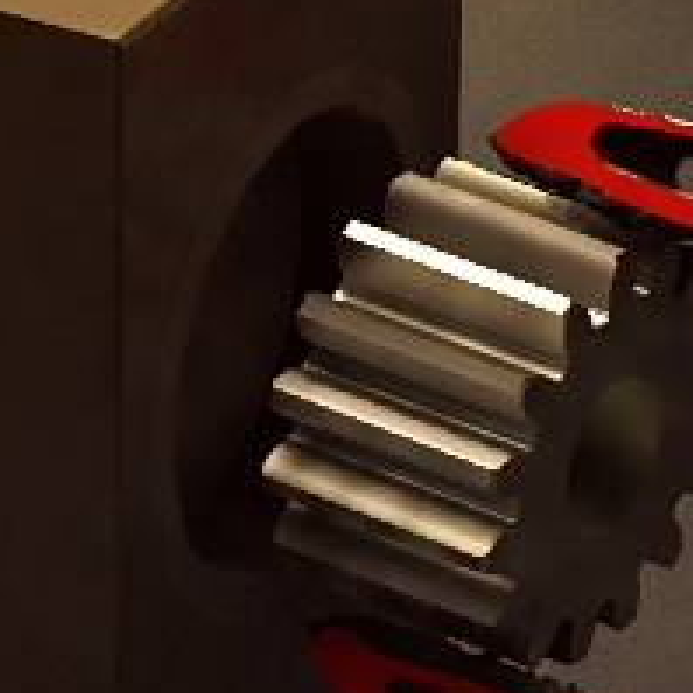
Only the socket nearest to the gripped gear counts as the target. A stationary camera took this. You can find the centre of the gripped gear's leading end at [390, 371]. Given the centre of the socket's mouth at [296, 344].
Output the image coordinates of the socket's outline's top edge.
[361, 106]
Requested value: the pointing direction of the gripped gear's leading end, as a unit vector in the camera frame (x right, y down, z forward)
[-0.81, -0.31, 0.50]
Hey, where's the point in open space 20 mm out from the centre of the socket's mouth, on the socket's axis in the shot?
[482, 395]
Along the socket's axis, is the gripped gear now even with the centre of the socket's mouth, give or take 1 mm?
no
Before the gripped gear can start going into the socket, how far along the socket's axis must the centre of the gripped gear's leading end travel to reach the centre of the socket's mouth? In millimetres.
11 mm
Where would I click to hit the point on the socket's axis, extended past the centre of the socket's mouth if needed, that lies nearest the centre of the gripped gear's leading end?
[393, 371]
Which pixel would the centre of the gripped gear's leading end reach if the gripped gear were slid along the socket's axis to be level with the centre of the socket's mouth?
[293, 345]
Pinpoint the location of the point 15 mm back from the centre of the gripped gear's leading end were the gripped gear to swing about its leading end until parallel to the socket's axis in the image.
[531, 410]
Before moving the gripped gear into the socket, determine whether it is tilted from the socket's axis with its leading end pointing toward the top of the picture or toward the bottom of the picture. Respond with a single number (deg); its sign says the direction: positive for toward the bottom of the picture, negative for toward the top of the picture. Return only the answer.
-4
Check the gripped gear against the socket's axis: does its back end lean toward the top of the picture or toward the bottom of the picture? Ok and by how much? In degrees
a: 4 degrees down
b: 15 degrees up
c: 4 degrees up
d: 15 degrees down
a
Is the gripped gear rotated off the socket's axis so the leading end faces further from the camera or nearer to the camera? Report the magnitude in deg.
further, 5 degrees
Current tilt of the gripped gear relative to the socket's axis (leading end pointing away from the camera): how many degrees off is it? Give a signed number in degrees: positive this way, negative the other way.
5
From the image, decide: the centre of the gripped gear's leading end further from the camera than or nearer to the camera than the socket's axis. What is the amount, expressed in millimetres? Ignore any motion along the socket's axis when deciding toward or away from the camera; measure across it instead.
nearer, 1 mm
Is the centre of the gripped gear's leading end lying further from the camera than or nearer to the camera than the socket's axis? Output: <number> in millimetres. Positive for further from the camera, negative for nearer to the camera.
-1
